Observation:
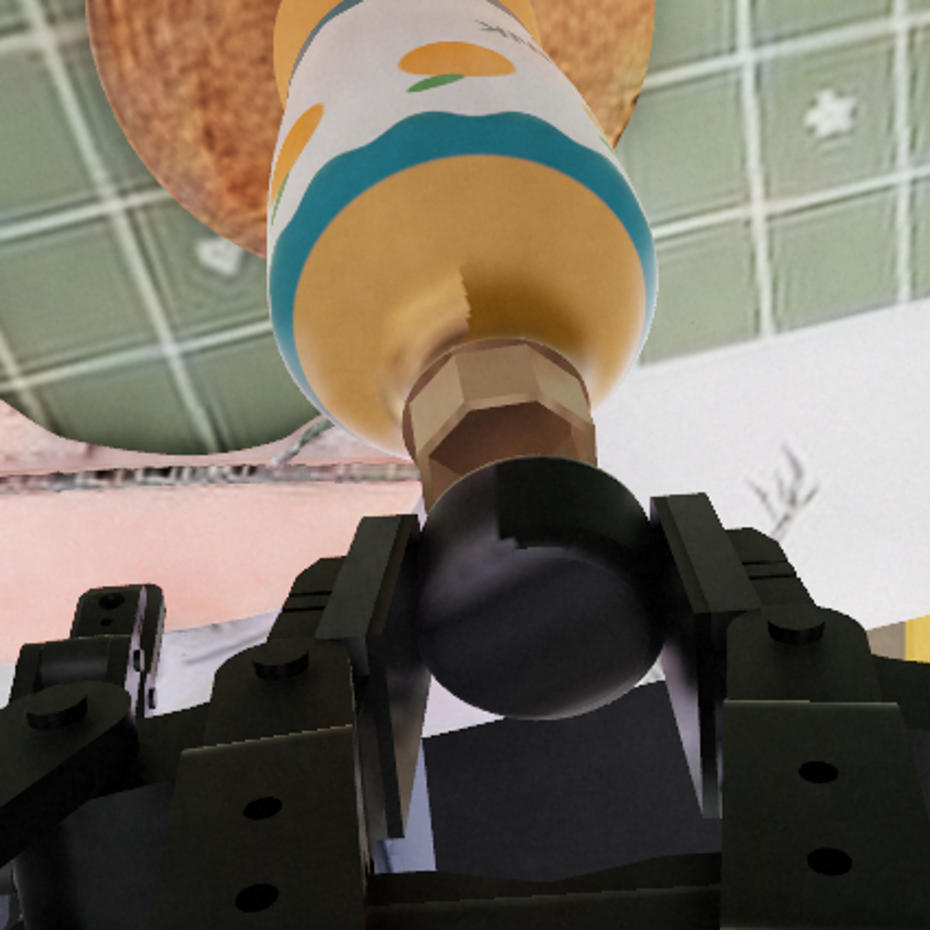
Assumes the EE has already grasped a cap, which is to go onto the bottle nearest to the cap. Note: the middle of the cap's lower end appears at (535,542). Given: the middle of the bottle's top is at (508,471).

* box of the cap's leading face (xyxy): [421, 448, 650, 626]
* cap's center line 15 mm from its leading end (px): (541,623)
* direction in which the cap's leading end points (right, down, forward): [-0.03, -0.52, 0.85]
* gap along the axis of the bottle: 5.4 mm
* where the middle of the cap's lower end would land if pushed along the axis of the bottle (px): (528,515)
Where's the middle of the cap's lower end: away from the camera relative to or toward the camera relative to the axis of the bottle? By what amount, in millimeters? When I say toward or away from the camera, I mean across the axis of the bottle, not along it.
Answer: away, 7.9 mm
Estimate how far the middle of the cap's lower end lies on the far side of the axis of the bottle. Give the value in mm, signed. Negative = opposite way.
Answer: +7.9
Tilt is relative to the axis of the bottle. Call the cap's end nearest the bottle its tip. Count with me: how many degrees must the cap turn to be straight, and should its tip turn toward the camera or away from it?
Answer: 2 degrees, toward the camera.
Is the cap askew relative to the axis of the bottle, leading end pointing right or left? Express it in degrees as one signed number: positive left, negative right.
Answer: -6
